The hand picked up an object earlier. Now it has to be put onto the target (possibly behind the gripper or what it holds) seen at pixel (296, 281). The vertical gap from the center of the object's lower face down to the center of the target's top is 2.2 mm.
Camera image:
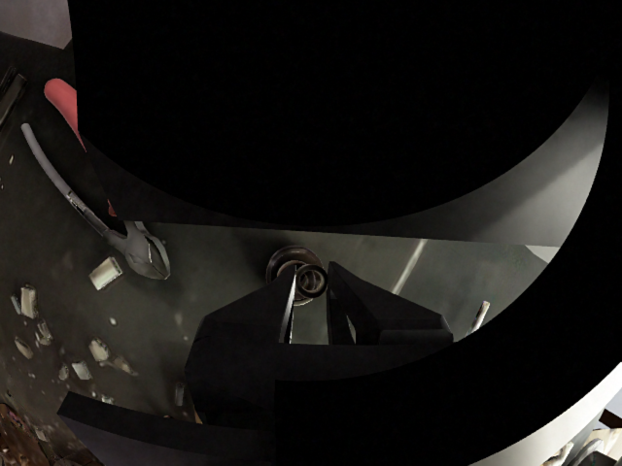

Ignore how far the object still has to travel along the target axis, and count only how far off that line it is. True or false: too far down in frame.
False
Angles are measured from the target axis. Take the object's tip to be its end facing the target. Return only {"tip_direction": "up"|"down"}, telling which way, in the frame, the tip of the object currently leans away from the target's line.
{"tip_direction": "down"}
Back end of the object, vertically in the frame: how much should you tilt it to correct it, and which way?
9.5°, down
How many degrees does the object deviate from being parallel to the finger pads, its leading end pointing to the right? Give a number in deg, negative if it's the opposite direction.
0.0
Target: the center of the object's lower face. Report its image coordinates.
(310, 280)
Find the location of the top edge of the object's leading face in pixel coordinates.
(310, 263)
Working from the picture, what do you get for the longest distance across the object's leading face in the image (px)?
33 px
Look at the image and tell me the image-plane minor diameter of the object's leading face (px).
33 px
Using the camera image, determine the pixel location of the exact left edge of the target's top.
(276, 282)
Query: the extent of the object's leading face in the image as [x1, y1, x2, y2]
[293, 263, 326, 296]
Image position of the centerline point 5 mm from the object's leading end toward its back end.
(310, 280)
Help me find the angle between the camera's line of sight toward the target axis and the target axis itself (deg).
13.1 deg
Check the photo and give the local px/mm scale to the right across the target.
2.1
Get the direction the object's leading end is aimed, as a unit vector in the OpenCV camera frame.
[-0.06, 0.10, 0.99]
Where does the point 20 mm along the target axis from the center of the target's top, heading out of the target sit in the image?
(299, 292)
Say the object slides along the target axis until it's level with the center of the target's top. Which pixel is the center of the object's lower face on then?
(309, 279)
